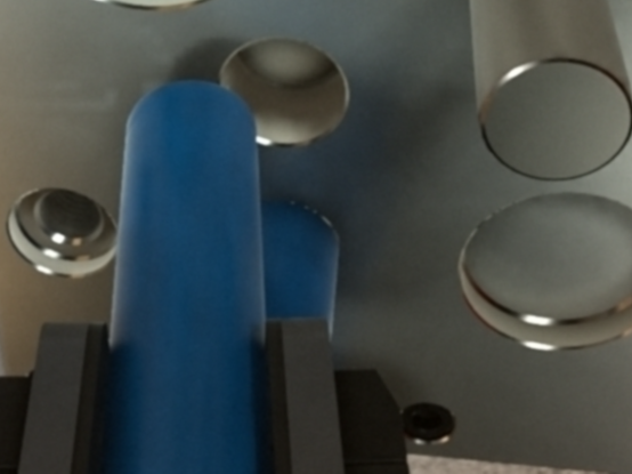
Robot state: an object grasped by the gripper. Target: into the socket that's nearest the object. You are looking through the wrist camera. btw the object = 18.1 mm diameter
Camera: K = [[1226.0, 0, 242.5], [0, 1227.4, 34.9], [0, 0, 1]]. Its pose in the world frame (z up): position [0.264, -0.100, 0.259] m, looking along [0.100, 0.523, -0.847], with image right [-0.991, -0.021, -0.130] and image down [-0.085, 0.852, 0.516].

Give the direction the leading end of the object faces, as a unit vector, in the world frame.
[0.15, -0.11, -0.98]
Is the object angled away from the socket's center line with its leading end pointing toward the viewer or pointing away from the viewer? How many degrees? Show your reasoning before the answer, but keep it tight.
If it were straight, the object would be seen about 37° from end-on
It's seen about 42° from end-on
Its back end leans 42 - 37 = 5° away from the viewer, so its leading end points toward the viewer
=> 5° toward
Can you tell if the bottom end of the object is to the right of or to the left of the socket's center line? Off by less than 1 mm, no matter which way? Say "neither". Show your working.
Leading end at x=191, y=127, socket at x=282, y=93
Gap along the axis ≈ 10.5 mm
Pushed straight in, it lands at x=203, y=86
Its miss has a component of 78.3 px to the left
Scale that way ≈ 6.81 px/mm
Offset = 78.3 / 6.81 = 11.5 mm
=> left
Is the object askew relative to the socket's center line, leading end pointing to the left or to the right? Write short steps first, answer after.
Leading end at x=191, y=127
50 mm back along its center line: x=186, y=440
If it were straight, that would be at x=113, y=402
The difference has a component of 79.6 px to the right
At about 9.37 px/mm, that's 79.6 / 9.37 = 8.5 mm
Its back end leans asin(8.5 / 50) = 10° that way, so its leading end points to the left
=> left
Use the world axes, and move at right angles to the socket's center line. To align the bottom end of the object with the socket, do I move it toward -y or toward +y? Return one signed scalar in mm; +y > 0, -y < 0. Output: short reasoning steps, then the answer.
Move to the right ≈ 11.5 mm, along [-0.99, 0.17, 0.00]
Move away from the viewer ≈ -2.0 mm, along [0.17, 0.99, 0.00]
y: 11.5 × 0.17 + -2.0 × 0.99 = 0.0 mm
=> 0.0
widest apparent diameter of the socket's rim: 126 px
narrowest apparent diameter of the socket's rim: 103 px
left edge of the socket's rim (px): x=220, y=78
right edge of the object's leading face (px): x=255, y=134
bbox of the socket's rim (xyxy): [220, 38, 345, 144]
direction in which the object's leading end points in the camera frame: [-0.02, -0.62, 0.79]
